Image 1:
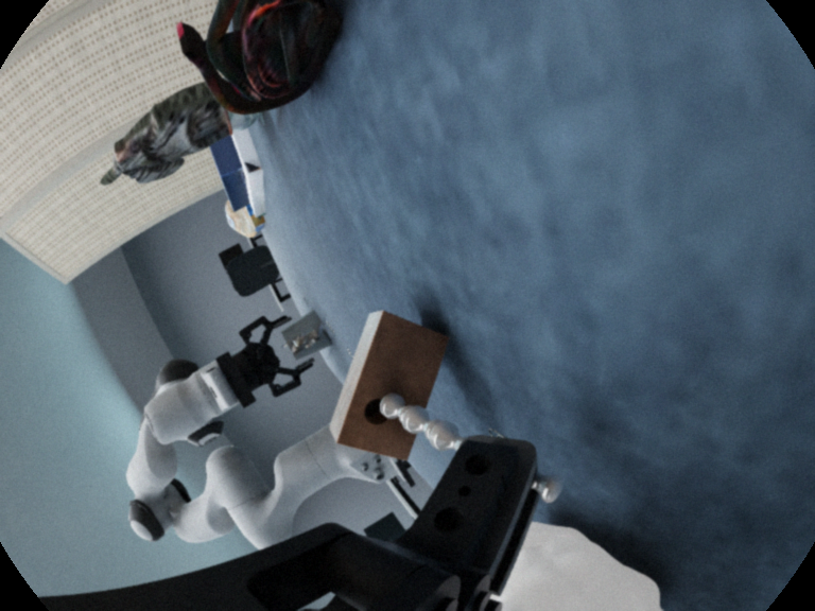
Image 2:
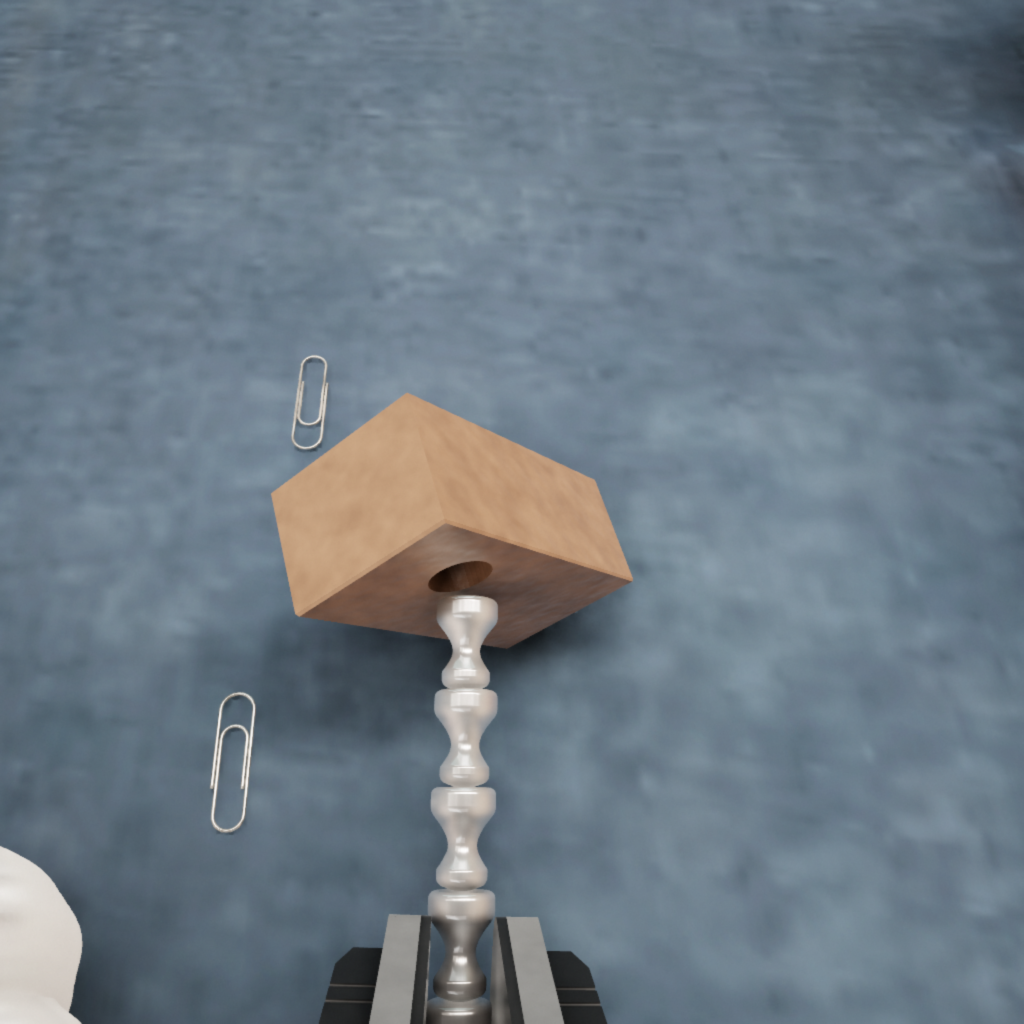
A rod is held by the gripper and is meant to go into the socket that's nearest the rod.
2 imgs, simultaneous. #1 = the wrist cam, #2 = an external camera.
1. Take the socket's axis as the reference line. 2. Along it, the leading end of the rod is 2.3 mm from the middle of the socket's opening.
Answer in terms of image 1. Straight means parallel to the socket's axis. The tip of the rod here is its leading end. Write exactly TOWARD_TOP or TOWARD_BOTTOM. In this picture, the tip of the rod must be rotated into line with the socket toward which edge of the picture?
TOWARD_BOTTOM
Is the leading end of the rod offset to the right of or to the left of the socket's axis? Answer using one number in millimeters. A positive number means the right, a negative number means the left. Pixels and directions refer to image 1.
4.8
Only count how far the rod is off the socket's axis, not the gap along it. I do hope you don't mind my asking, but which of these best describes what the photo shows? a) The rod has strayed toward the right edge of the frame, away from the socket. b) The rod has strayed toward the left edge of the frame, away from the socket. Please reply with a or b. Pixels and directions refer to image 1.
a
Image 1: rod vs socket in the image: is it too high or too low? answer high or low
high
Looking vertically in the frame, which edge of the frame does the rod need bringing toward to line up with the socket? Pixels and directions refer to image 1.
The bottom edge
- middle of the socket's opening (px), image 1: (377, 411)
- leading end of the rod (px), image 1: (389, 404)
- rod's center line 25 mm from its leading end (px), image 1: (427, 426)
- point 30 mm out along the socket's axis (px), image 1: (401, 431)
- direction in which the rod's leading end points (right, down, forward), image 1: [-0.60, -0.09, 0.79]
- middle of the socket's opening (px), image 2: (460, 577)
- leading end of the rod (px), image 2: (467, 600)
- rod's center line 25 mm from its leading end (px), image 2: (464, 744)
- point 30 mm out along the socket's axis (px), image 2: (509, 742)
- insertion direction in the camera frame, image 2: [-0.28, -0.86, 0.43]
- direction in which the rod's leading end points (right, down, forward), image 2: [0.01, -0.95, 0.31]
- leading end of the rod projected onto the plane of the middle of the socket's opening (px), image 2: (464, 589)
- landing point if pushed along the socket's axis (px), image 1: (388, 403)
